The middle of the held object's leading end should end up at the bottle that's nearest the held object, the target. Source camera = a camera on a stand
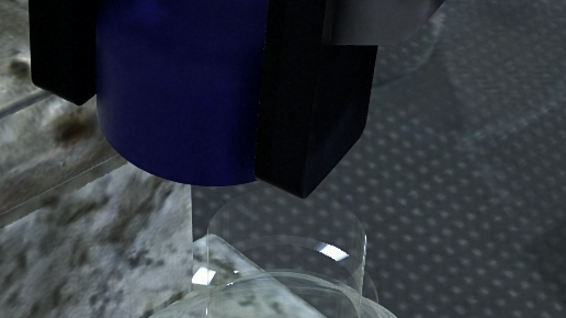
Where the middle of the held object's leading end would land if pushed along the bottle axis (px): [208, 230]
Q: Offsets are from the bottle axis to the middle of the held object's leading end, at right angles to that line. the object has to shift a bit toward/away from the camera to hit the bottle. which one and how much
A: toward, 2 mm
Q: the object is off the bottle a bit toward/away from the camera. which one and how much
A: away, 2 mm
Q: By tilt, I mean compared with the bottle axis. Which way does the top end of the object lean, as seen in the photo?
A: Right
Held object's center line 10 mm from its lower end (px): [209, 59]
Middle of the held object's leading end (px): [207, 114]
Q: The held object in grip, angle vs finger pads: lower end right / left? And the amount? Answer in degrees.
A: 1.6° left
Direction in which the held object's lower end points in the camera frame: [-0.16, 0.65, 0.74]
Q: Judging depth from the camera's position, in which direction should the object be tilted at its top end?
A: Away from the camera's position
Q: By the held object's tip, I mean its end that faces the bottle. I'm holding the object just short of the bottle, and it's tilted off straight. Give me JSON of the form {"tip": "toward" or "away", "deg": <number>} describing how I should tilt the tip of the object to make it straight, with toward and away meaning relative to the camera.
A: {"tip": "toward", "deg": 3.2}
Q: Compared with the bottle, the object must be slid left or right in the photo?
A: Right
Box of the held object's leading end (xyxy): [97, 48, 313, 188]
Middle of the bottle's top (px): [287, 238]
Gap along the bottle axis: 23 mm
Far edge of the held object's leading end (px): [210, 48]
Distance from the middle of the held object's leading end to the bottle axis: 12 mm
